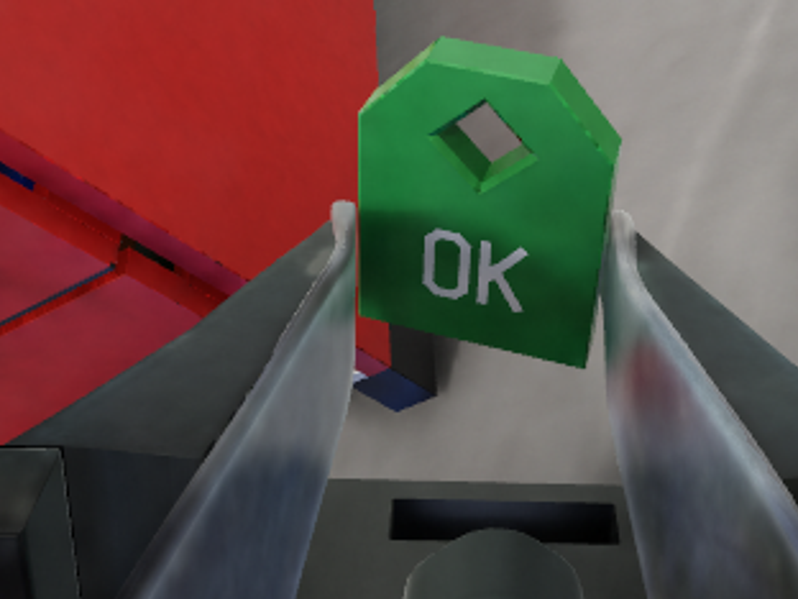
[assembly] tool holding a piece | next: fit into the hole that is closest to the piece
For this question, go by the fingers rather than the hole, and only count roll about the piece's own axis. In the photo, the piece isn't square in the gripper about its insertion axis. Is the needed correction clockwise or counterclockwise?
Counterclockwise
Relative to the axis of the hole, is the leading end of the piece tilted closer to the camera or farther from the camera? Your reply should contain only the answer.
farther
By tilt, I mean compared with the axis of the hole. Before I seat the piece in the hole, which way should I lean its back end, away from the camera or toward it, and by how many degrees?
Away from the camera, by 5 degrees.
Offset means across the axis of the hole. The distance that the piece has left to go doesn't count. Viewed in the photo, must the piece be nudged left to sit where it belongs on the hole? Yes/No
No
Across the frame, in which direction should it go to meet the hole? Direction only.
right
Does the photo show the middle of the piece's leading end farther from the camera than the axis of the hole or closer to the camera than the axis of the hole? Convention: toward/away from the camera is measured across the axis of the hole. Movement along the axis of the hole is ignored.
farther
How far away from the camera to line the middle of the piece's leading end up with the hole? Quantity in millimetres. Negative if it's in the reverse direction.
-5
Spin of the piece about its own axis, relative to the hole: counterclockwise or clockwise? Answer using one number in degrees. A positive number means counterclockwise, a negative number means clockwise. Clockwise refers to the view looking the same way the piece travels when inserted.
-16
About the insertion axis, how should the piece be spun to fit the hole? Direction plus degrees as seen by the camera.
CCW 16°
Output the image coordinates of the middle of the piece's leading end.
(475, 328)
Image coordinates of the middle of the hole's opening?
(504, 521)
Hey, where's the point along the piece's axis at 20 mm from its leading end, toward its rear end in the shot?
(484, 203)
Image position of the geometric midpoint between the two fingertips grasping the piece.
(479, 260)
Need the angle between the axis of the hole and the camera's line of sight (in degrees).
42
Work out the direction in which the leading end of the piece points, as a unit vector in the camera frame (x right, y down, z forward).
[-0.06, 0.86, 0.51]
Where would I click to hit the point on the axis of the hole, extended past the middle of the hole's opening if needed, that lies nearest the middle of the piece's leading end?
(517, 358)
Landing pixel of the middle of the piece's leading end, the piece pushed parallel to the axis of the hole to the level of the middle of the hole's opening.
(466, 488)
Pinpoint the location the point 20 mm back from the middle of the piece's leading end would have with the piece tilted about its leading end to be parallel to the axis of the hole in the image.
(483, 196)
